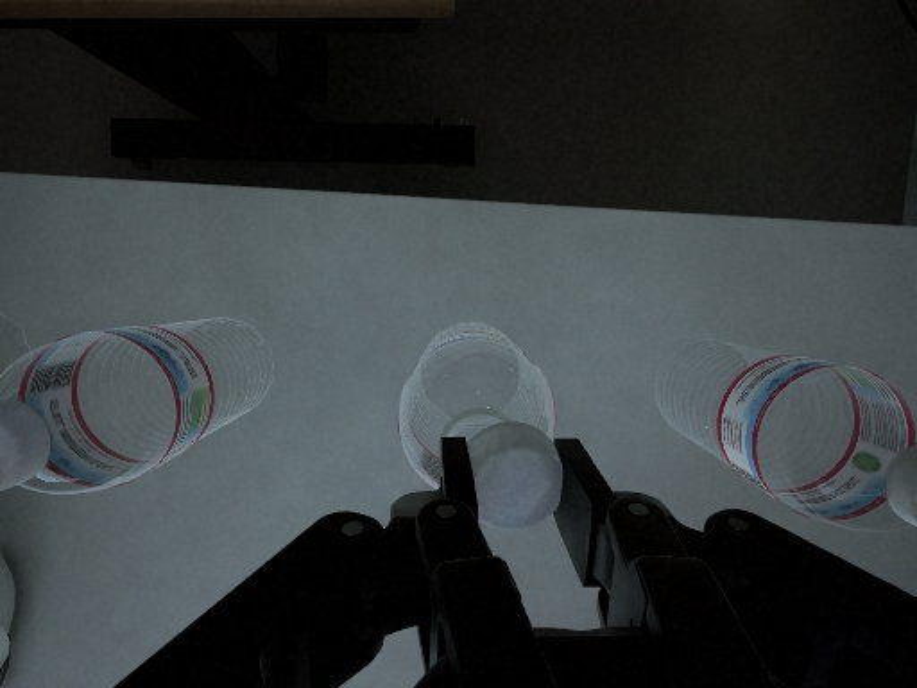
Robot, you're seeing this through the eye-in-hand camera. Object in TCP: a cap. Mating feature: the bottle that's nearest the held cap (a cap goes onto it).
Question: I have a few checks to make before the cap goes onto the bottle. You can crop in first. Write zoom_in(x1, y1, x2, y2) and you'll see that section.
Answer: zoom_in(400, 340, 620, 560)
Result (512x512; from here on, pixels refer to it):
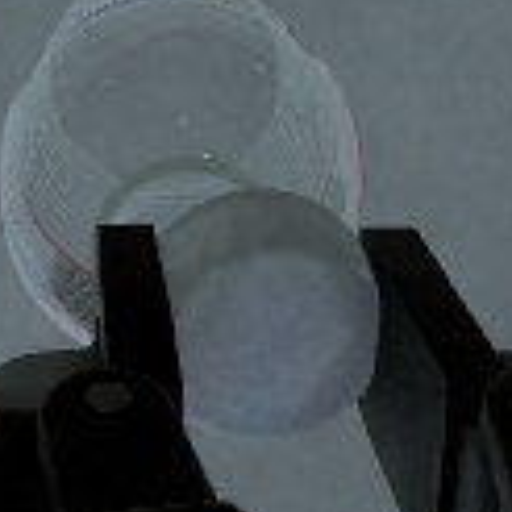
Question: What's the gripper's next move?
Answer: Swing the cap's back end 12° to the near side, pivoting on its leading end. Shift the cap 7.4 mm left and 1.0 mm to the far side. Then push it straight on.
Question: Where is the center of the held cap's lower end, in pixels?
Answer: (254, 293)
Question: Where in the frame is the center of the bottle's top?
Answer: (191, 276)
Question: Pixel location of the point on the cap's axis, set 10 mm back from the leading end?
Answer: (265, 336)
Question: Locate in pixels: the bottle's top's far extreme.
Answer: (207, 357)
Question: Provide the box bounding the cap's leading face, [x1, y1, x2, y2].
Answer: [138, 186, 369, 393]
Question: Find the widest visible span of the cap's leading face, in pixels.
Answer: 234 px
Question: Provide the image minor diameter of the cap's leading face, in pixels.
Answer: 205 px
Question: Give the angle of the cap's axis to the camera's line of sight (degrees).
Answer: 30°
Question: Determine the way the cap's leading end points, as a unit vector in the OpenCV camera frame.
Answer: [-0.05, -0.30, 0.95]
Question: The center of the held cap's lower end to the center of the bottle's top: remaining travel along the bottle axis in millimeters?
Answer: 14.6 mm
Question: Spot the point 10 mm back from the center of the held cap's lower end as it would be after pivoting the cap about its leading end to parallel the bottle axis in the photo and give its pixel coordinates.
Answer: (261, 319)
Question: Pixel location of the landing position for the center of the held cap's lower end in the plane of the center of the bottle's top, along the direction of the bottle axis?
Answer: (244, 259)
